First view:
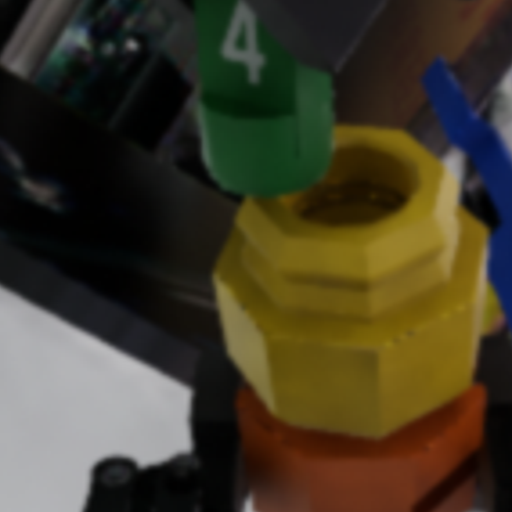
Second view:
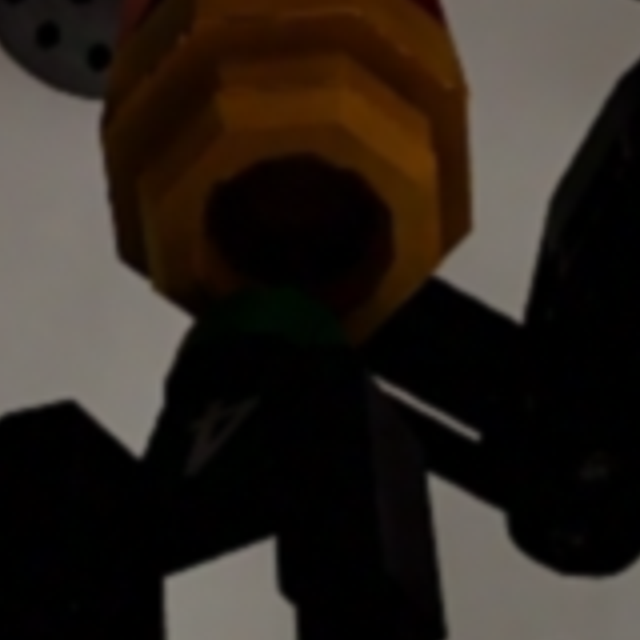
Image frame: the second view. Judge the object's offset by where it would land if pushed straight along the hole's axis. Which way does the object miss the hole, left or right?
left
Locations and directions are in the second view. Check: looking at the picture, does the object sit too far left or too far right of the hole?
Too far left
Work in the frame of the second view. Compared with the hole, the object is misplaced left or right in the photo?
Left
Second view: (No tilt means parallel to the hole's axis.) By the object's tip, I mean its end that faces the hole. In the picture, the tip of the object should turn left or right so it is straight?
left
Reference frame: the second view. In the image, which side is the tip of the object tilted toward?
Right
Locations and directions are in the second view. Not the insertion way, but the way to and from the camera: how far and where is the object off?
9.7 mm too far from the camera
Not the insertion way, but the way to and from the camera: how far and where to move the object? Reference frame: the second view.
9.7 mm closer to the camera
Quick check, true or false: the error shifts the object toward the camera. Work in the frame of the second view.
False
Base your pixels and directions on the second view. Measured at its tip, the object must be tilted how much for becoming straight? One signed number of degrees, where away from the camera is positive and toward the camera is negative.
-7°
